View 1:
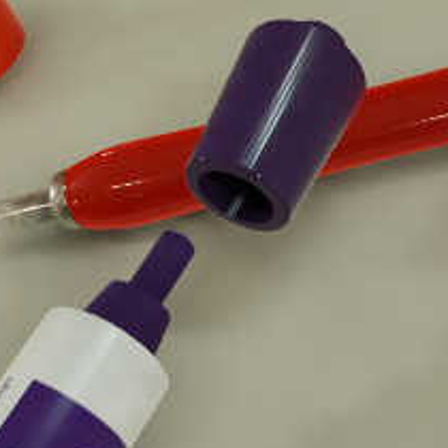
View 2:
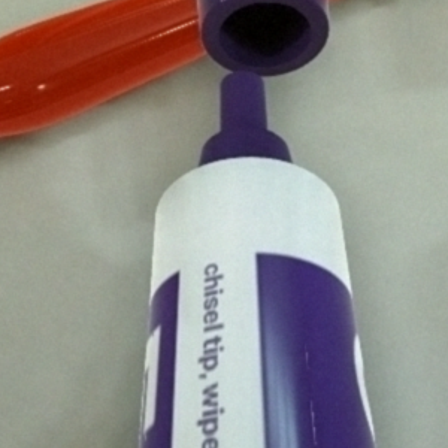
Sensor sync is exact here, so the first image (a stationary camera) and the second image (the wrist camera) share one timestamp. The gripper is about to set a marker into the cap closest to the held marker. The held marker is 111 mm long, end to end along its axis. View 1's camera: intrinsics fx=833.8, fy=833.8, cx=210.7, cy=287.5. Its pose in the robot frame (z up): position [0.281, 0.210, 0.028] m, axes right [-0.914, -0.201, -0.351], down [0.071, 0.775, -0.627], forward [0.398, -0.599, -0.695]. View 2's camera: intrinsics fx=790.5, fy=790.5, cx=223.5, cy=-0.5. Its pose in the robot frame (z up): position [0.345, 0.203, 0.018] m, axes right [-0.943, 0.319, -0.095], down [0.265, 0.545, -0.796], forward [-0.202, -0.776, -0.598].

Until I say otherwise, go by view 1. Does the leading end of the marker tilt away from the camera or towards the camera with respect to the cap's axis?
away

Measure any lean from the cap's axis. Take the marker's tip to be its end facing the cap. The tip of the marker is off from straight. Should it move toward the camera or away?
toward

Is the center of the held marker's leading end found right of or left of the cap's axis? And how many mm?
left, 3.6 mm

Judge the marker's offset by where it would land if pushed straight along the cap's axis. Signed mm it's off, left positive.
3.6 mm
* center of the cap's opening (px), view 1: x=235, y=197
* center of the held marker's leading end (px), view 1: x=185, y=232
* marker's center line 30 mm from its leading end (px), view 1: x=58, y=425
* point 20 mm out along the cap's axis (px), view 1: x=167, y=323
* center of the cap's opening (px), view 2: x=265, y=36
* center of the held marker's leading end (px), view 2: x=241, y=74
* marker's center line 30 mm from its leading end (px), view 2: x=251, y=326
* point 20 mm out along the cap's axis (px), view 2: x=275, y=177
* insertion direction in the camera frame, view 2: [-0.02, -0.69, 0.73]
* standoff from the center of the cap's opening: 7.8 mm
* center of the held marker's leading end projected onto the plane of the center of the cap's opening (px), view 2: x=239, y=25
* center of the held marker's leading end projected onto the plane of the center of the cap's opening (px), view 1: x=211, y=185

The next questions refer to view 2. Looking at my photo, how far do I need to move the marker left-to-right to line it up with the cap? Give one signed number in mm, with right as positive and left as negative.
+3.0 mm

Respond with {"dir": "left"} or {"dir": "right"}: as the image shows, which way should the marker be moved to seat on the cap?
{"dir": "right"}
